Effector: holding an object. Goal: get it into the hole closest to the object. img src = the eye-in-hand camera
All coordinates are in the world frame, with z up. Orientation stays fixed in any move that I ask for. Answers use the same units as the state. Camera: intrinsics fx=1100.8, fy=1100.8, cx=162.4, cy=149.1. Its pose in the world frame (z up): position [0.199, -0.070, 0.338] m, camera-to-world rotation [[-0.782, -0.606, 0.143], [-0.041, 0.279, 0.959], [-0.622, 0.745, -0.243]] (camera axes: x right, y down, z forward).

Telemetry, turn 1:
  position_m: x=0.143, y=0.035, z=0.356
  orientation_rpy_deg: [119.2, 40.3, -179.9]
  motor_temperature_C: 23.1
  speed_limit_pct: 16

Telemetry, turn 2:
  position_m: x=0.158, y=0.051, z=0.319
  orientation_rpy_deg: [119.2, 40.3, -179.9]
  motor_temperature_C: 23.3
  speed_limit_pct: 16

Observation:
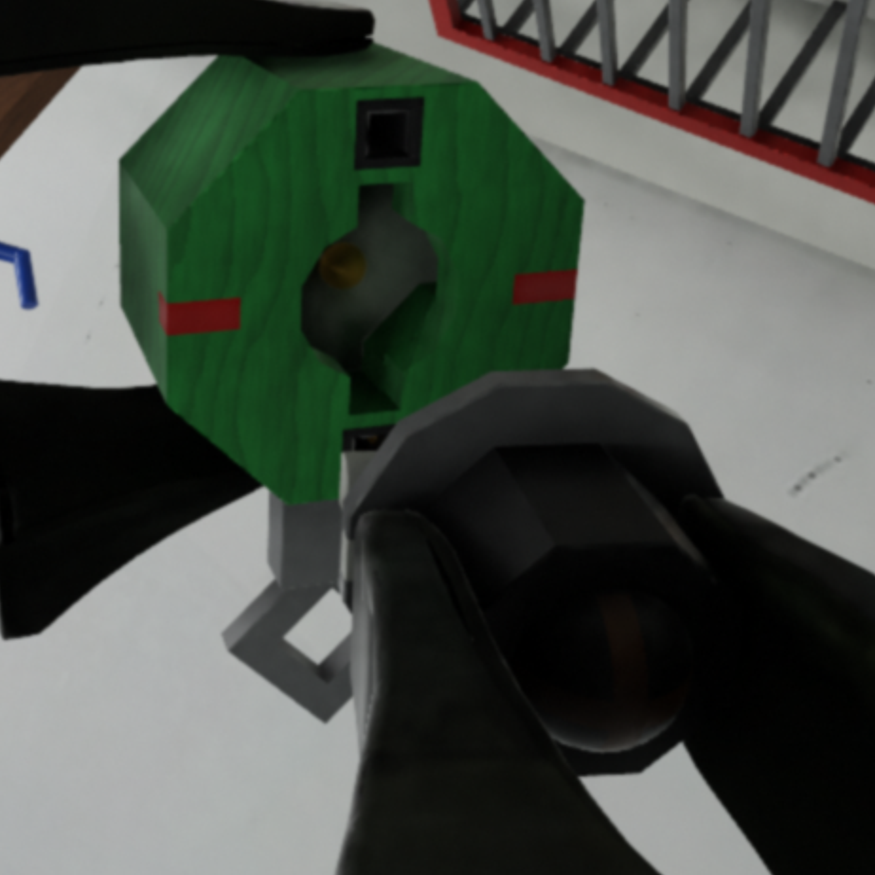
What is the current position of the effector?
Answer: x=0.158, y=0.051, z=0.319

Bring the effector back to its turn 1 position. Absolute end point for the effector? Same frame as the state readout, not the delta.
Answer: x=0.143, y=0.035, z=0.356

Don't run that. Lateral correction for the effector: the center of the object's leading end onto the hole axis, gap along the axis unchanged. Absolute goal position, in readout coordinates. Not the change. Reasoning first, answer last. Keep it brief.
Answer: Now at x=0.158, y=0.051, z=0.319
Move by x=0.001, y=-0.002, z=-0.006
x: 0.158 + 0.001 = 0.159
y: 0.051 - 0.002 = 0.049
z: 0.319 - 0.006 = 0.313
Final answer: x=0.159, y=0.049, z=0.313
